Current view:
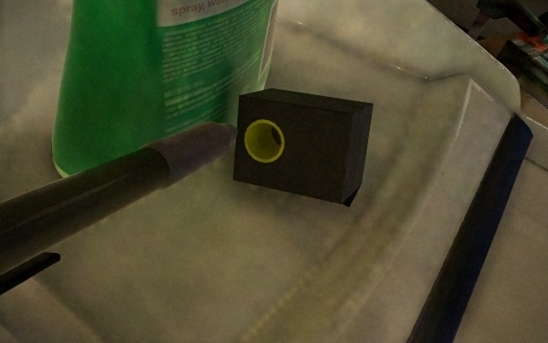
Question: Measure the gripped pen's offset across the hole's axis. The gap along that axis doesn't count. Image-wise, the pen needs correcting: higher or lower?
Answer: Lower

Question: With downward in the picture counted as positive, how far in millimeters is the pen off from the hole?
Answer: -6.6 mm

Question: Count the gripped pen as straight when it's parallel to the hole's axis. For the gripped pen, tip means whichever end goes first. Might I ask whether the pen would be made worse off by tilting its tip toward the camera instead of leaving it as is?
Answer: No

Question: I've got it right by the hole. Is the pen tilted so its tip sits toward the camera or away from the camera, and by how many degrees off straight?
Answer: Tip away from the camera, 3°

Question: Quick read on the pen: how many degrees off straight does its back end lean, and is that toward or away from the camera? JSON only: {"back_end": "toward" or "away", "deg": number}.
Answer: {"back_end": "toward", "deg": 3}

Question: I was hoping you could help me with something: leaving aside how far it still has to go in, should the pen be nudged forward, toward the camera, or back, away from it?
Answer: forward

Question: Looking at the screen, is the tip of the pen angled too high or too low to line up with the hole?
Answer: Too high

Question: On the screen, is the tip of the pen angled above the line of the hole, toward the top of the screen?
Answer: Yes
